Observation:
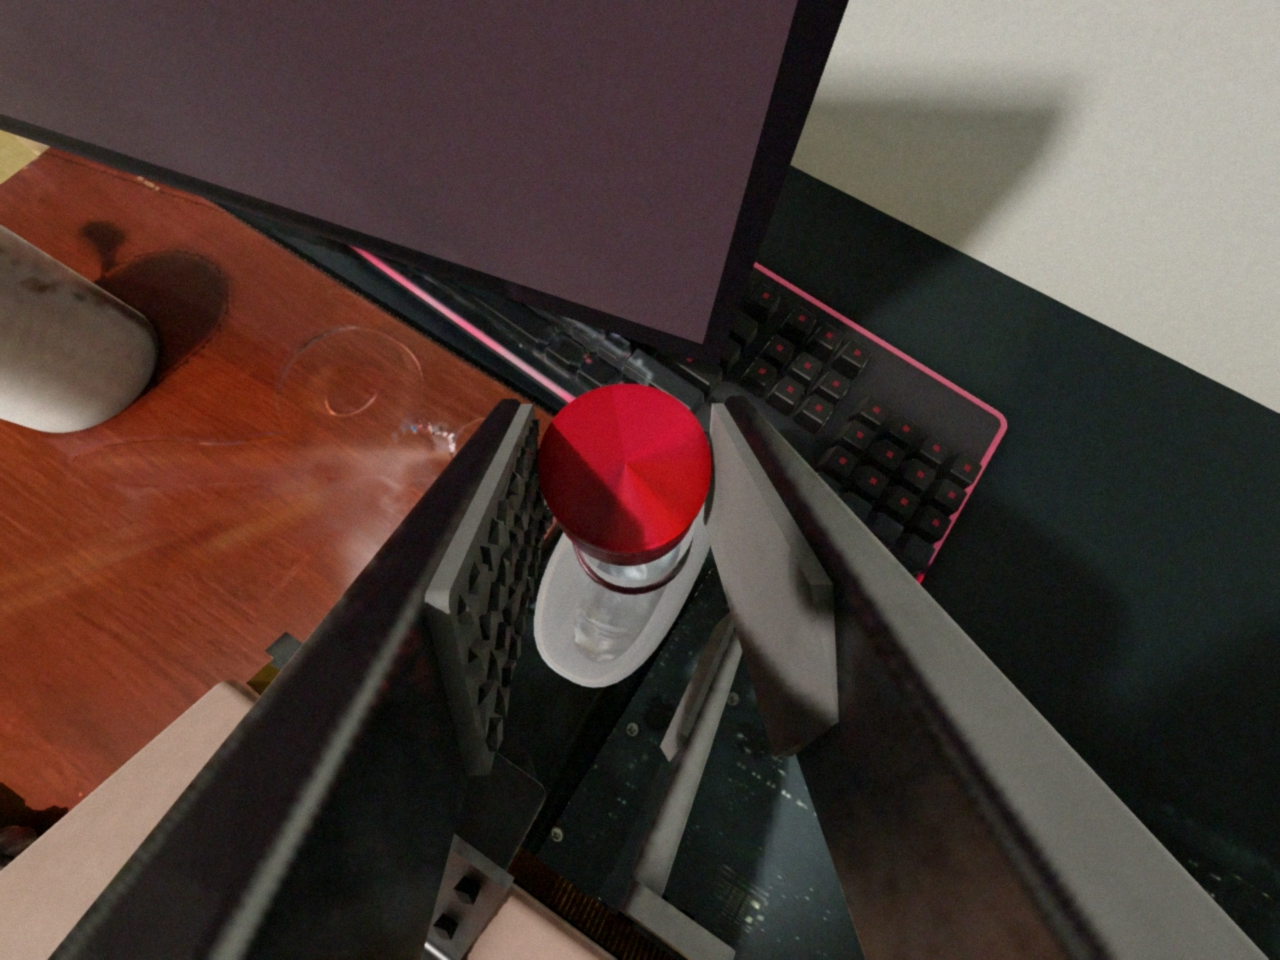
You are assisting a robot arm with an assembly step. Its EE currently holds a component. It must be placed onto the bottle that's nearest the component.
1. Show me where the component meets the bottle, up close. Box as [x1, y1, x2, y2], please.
[420, 300, 730, 610]
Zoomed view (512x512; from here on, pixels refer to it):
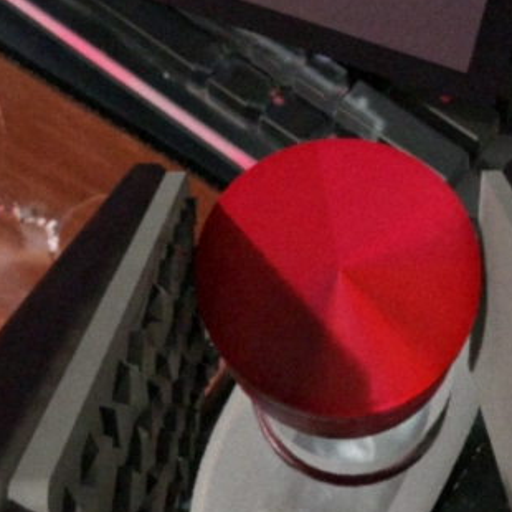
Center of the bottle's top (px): (353, 359)
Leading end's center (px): (340, 313)
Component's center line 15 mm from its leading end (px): (339, 277)
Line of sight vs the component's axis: 15°
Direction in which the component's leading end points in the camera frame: [-0.03, 0.27, 0.96]

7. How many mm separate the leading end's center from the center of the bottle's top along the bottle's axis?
Hard to tell from nearly end-on: probably 0 to 7 mm. A side view would settle it.
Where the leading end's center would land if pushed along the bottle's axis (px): (340, 318)

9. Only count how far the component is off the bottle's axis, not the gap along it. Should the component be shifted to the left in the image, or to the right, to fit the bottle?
It should be shifted to the right.

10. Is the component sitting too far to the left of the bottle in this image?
Yes

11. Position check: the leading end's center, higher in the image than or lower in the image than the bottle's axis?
Higher

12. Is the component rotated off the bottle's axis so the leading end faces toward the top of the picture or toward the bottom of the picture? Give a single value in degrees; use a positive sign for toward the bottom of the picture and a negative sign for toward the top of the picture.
0
